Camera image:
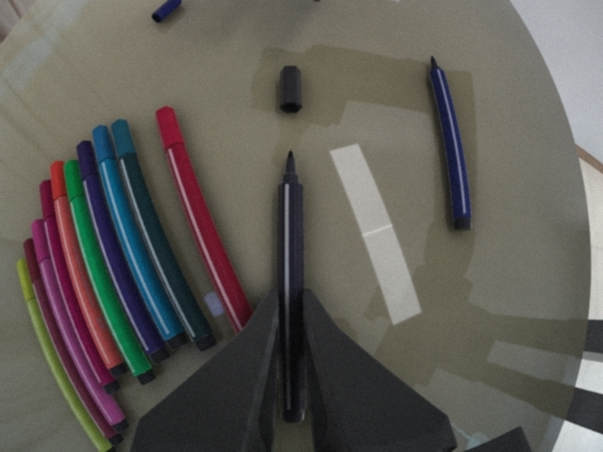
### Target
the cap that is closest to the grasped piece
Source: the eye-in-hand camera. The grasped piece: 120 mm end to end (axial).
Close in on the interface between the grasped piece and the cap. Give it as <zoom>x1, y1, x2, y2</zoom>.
<zoom>220, 80, 370, 230</zoom>
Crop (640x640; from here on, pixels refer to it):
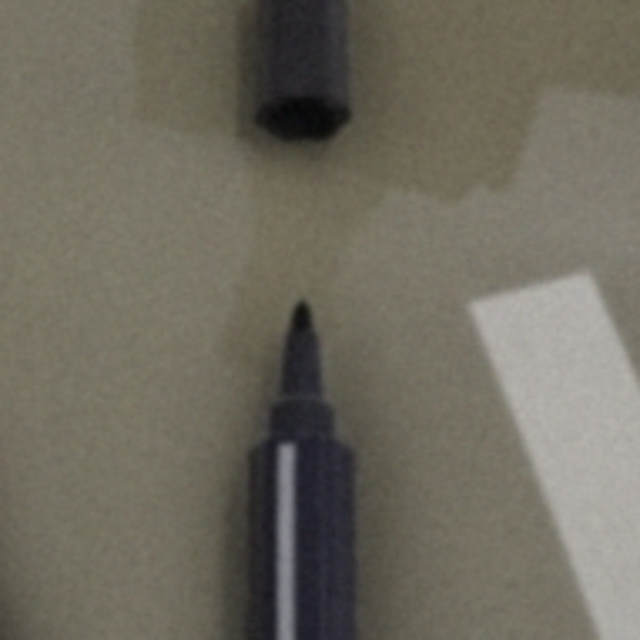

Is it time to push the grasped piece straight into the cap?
Yes. It's lined up and straight, so slide it straight in.

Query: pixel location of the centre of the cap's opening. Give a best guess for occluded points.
(303, 118)

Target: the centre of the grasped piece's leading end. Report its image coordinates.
(302, 299)

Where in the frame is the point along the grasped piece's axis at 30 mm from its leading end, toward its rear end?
(301, 566)

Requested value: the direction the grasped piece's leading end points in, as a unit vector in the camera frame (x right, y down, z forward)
[-0.01, -0.97, 0.22]

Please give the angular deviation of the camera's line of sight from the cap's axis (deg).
53 degrees

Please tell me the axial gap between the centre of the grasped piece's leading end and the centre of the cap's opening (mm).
24.9 mm

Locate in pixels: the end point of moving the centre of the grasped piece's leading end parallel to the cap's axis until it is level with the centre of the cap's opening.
(300, 114)

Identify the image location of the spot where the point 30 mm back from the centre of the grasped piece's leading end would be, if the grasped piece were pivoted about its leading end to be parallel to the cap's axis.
(305, 569)

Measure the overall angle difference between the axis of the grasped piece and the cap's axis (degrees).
2 degrees
